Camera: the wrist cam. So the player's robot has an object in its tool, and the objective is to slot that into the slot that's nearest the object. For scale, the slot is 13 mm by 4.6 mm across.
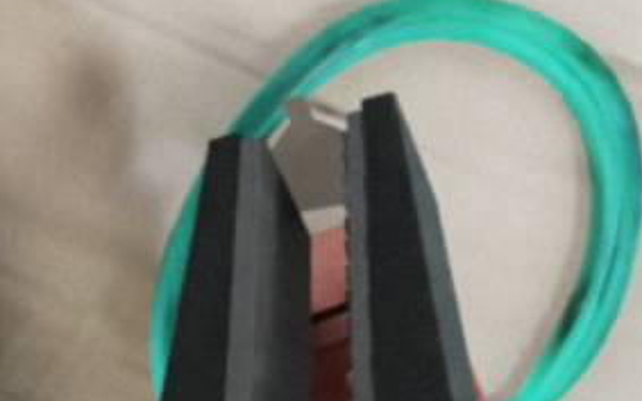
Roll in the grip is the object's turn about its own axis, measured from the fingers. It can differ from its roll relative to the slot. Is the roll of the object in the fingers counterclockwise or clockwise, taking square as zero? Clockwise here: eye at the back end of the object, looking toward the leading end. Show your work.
Across its leading end, its midline runs from [294, 221] to [379, 206]
Square in the fingers, that would run from [294, 224] to [379, 203]
So it's rolled about 6° clockwise
So: Clockwise
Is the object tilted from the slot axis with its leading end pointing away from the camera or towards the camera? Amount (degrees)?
25° away
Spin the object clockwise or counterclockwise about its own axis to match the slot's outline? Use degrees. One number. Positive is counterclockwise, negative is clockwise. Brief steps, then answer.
Across its leading end, its midline runs from [294, 221] to [379, 206]
Matched to the slot, that would run from [294, 229] to [378, 197]
So it's rolled about 18° clockwise
So: 18
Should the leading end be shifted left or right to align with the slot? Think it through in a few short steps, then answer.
Leading end at [336, 213], slot at [353, 304]
Gap along the axis ≈ 13.2 mm
Pushed straight in, it lands at [369, 302]
Its miss has a component of 16.4 px right
Scale that way ≈ 7.28 px/mm
Offset = 16.4 / 7.28 = 2.3 mm
So: Left
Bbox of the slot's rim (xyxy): [308, 284, 398, 325]
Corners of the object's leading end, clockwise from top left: [296, 212], [380, 196], [378, 215], [292, 230]
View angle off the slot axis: 74°
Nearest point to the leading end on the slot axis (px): [320, 216]
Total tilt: 25°
